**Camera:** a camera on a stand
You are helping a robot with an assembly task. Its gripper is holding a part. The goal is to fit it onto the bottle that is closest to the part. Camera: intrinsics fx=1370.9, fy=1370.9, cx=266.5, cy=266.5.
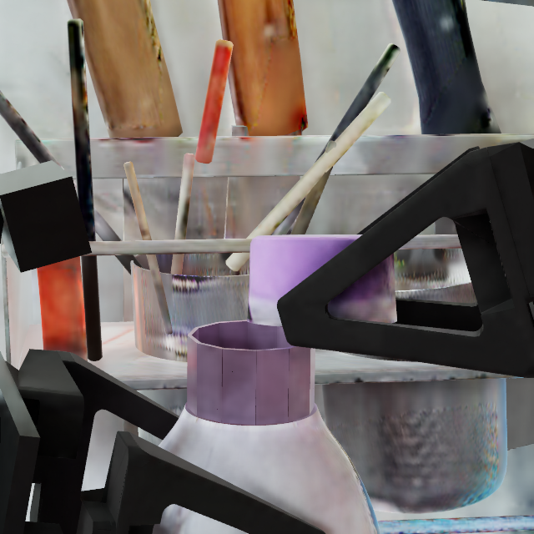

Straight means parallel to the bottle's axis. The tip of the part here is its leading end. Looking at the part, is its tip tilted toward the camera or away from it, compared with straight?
toward
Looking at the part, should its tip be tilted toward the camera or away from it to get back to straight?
away
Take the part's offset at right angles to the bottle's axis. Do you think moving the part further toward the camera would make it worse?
Yes
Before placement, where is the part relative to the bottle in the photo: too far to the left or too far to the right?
It's too far to the right.
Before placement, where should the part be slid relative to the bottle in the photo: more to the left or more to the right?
It should be slid more to the left.
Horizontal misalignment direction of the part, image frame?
right
